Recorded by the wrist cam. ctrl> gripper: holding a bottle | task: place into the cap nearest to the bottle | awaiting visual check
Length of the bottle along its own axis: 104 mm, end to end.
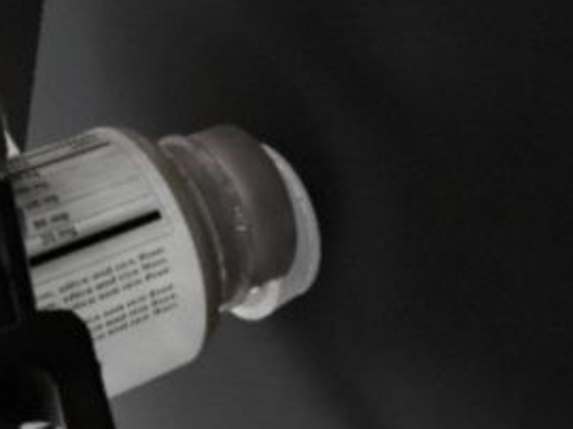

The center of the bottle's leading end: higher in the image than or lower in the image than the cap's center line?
higher

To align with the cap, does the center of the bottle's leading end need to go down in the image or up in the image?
down

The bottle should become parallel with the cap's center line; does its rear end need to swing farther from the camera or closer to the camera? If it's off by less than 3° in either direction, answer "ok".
ok

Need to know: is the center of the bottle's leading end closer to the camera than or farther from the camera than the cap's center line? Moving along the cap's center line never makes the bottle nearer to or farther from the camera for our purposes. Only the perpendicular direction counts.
closer

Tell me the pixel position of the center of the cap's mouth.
[225, 236]

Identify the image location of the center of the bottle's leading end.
[244, 204]

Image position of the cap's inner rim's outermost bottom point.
[251, 308]

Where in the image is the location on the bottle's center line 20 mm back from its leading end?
[164, 236]

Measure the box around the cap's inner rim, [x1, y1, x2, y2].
[184, 163, 271, 308]

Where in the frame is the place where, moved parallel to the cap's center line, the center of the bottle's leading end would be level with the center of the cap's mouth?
[253, 201]

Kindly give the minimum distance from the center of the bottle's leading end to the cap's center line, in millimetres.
18
